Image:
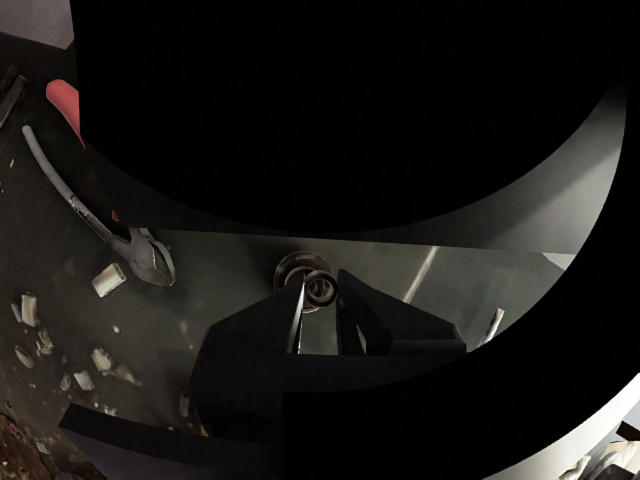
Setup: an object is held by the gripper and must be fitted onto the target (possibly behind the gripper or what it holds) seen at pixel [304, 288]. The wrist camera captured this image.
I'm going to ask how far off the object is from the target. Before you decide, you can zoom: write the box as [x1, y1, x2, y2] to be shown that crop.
[270, 210, 390, 330]
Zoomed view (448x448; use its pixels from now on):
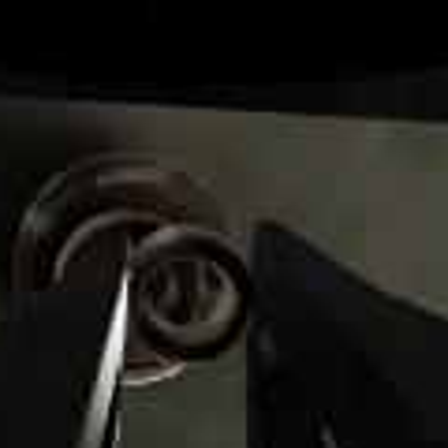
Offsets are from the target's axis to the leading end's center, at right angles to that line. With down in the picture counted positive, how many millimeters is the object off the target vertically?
-1 mm
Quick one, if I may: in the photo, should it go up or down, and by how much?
Down, 1 mm
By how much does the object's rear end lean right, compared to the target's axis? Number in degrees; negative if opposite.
-3
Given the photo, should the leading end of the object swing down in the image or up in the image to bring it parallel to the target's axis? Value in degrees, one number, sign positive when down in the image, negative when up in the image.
-1
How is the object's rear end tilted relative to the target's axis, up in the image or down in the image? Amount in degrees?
Up, 1 degree
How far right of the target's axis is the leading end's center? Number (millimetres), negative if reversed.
7
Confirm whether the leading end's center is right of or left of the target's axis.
Right
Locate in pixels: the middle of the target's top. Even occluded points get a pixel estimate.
[130, 292]
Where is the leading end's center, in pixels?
[184, 287]
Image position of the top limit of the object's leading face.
[184, 223]
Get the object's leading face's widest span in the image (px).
128 px
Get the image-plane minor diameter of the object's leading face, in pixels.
124 px
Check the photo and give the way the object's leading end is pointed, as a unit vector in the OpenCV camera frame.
[-0.05, -0.05, 1.00]
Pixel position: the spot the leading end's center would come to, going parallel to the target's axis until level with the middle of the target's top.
[182, 283]
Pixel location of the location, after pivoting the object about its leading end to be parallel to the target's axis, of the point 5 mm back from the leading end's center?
[189, 295]
